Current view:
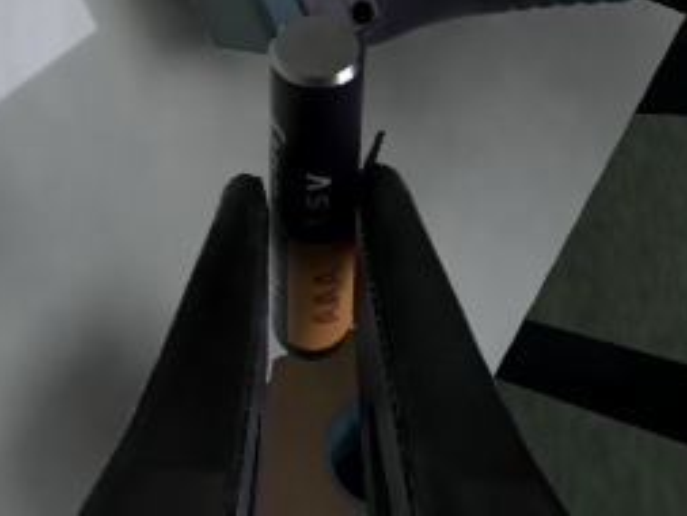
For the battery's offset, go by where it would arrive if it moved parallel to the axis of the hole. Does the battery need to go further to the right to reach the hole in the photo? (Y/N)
Y
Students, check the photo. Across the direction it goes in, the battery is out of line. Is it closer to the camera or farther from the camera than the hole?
Farther
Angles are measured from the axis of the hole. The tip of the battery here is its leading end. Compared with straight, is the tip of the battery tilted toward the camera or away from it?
The tip is tilted 2° toward the camera.
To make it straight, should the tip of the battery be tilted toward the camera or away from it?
The tip should be tilted 2° away from the camera.
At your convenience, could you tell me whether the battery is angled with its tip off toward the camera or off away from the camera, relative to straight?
Toward
